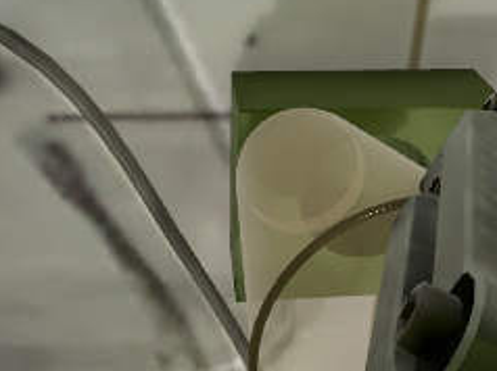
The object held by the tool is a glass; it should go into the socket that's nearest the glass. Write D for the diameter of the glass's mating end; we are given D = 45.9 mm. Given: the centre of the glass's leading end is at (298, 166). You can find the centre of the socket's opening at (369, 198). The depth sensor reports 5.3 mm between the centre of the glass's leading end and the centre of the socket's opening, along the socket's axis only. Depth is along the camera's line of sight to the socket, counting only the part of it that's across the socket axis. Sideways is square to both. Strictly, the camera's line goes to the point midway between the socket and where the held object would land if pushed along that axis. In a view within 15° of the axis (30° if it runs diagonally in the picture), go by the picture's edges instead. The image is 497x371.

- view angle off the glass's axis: 27°
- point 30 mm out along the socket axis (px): (392, 250)
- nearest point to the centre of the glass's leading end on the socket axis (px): (373, 207)

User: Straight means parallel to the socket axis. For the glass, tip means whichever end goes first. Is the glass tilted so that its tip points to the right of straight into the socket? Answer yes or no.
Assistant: no

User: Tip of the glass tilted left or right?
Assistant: Left
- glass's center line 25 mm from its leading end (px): (319, 200)

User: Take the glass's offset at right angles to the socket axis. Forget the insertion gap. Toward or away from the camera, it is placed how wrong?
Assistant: Too much toward the camera

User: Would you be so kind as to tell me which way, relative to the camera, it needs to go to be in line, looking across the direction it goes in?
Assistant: Away from the camera
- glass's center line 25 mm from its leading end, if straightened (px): (311, 207)
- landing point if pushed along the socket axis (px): (296, 158)

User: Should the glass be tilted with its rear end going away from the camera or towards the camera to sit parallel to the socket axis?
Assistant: away

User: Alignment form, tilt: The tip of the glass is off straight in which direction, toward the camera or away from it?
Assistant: The tip is off straight by 3° away from the camera.
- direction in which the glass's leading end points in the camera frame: [-0.22, -0.35, 0.91]
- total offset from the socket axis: 30.2 mm
